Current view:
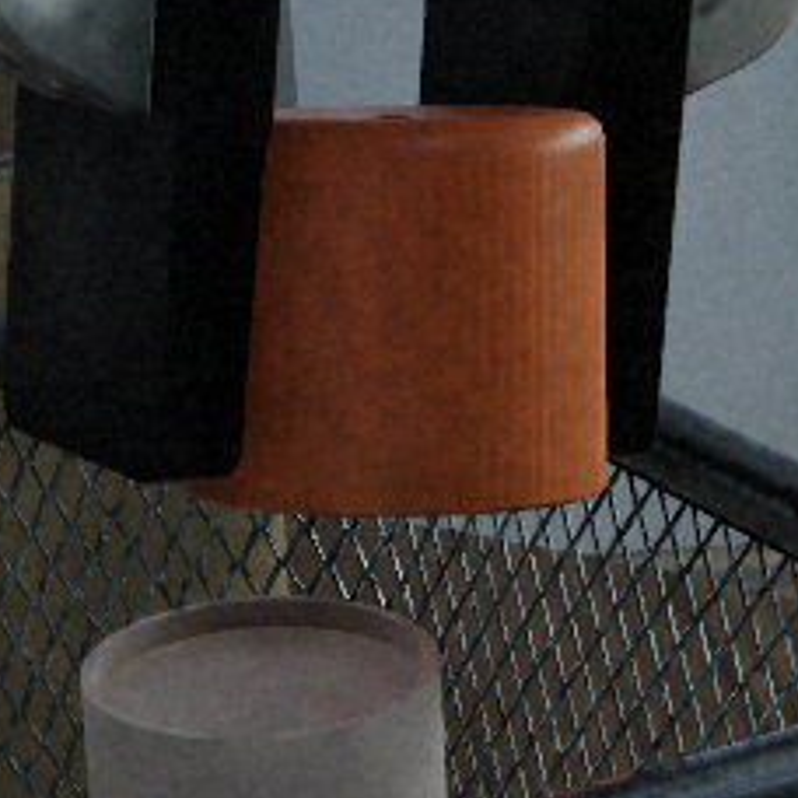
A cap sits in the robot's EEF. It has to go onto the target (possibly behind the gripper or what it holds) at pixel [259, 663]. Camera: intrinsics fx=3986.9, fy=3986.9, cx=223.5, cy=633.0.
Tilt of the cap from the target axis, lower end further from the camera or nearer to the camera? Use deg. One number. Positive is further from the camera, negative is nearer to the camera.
-14
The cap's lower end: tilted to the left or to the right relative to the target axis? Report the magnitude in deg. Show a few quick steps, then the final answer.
Lower end at [394, 489]
20 mm back along its center line: [393, 183]
If it were straight, that would be at [381, 197]
The difference has a component of 14.3 px to the right
At about 15.56 px/mm, that's 14.3 / 15.56 = 0.9 mm
Its upper end leans asin(0.9 / 20) = 3° that way, so its lower end points to the left
Answer: 3 degrees left
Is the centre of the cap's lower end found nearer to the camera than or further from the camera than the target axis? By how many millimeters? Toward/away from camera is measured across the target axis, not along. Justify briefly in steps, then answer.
Lower end at [394, 489], target at [259, 663]
Gap along the axis ≈ 11.1 mm
Pushed straight on, it lands at [401, 643]
Its miss has a component of 12.5 px further from the camera
Scale that way ≈ 6.06 px/mm
Offset = 12.5 / 6.06 = 2.1 mm
Answer: 2.1 mm further
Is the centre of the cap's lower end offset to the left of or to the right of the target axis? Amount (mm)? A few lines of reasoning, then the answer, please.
Lower end at [394, 489], target at [259, 663]
Gap along the axis ≈ 11.1 mm
Pushed straight on, it lands at [401, 643]
Its miss has a component of 142.7 px to the right
Scale that way ≈ 15.01 px/mm
Offset = 142.7 / 15.01 = 9.5 mm
Answer: 9.5 mm right
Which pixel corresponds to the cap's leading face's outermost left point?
[183, 490]
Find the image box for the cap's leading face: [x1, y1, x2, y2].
[183, 462, 605, 518]
